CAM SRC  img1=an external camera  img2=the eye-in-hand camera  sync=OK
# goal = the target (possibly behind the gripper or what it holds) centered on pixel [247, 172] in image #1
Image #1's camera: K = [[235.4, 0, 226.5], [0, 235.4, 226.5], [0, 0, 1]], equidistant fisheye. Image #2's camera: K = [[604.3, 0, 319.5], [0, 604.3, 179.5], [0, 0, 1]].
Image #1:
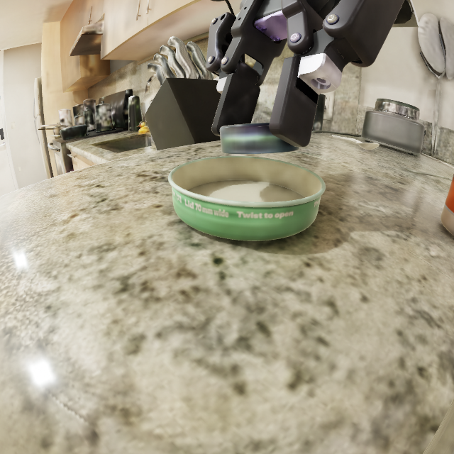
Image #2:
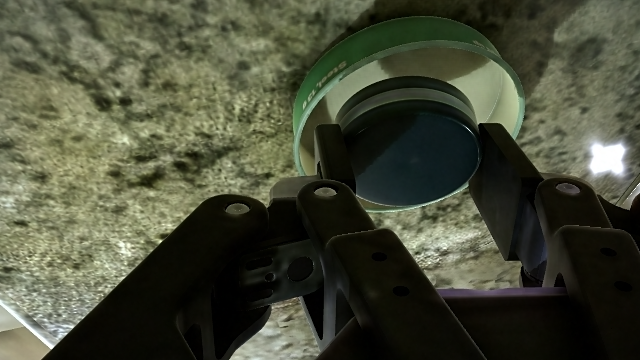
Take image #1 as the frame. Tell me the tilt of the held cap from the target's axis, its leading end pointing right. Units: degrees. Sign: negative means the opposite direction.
7
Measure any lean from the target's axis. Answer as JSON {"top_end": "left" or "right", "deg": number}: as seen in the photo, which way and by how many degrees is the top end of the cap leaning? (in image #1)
{"top_end": "left", "deg": 7}
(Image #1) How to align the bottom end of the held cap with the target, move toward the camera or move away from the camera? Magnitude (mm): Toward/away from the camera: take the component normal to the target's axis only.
toward, 14.1 mm
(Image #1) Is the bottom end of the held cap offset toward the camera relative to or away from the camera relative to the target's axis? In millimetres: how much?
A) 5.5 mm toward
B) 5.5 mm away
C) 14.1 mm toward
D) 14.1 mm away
D
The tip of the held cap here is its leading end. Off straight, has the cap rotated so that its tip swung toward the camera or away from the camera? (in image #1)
Toward the camera
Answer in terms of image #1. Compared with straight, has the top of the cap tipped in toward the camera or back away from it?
It has tipped 5 degrees back away from the camera.
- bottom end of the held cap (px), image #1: [260, 149]
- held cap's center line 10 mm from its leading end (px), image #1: [259, 130]
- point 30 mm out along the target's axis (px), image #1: [250, 107]
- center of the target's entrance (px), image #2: [410, 140]
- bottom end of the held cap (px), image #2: [403, 128]
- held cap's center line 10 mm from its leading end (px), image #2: [406, 155]
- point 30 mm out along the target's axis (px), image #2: [437, 215]
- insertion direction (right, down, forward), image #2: [-0.16, -0.75, 0.64]
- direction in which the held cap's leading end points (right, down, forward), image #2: [-0.01, -0.77, 0.64]
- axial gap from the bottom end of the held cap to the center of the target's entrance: 8.6 mm
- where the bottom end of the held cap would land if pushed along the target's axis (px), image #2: [396, 108]
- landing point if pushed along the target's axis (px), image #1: [259, 165]
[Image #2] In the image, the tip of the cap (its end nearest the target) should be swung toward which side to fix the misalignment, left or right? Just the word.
left
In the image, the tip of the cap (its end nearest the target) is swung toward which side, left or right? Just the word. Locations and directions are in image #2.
right
